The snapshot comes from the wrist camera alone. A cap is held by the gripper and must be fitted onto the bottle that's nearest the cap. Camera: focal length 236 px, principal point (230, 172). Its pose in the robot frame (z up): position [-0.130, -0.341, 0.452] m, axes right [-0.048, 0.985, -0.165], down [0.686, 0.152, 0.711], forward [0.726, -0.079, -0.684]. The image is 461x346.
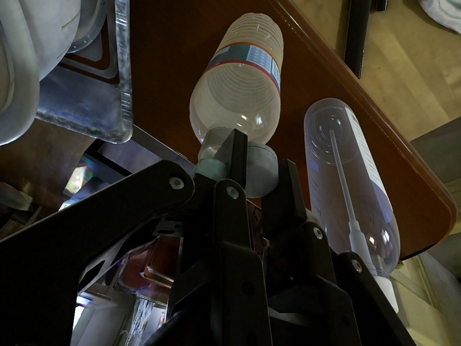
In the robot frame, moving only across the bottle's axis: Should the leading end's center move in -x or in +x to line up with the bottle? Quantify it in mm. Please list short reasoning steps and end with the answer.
Move right ≈ -16.5 mm, along [0.10, 1.00, 0.00]
Move away from the camera ≈ 8.9 mm, along [1.00, -0.10, 0.00]
x: -16.5 × 0.1 + 8.9 × 1.0 = 7.2 mm
Answer: +x, 7.2 mm
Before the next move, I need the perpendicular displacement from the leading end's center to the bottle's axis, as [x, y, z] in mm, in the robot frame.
[7.3, -17.3, 0.0]
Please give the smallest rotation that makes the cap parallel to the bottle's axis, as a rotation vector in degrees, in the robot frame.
[4, 0, 0]
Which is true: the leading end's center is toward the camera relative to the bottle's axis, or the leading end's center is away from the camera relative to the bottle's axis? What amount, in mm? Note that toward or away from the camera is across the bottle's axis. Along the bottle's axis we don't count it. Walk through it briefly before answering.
Leading end at (251, 160), bottle at (220, 161)
Gap along the axis ≈ 3.2 mm
Pushed straight on, it lands at (252, 156)
Its miss has a component of 11.9 px toward the camera
Scale that way ≈ 1.33 px/mm
Offset = 11.9 / 1.33 = 8.9 mm
Answer: toward, 8.9 mm
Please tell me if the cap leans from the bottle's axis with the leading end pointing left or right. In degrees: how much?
left, 4°
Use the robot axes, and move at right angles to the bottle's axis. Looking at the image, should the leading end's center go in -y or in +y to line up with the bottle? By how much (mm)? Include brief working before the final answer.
Move right ≈ -16.5 mm, along [0.10, 1.00, 0.00]
Move away from the camera ≈ 8.9 mm, along [1.00, -0.10, 0.00]
y: -16.5 × 1.0 + 8.9 × -0.1 = -17.4 mm
Answer: -y, 17.4 mm
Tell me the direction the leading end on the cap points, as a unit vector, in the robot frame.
[0.01, -0.07, -1.00]
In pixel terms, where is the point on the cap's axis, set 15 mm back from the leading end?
(250, 182)
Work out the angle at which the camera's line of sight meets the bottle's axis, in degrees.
45°
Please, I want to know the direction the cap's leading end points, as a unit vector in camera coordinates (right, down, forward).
[0.09, -0.72, 0.69]
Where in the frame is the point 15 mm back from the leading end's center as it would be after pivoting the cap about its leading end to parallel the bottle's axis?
(248, 182)
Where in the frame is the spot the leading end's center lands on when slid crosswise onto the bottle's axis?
(219, 165)
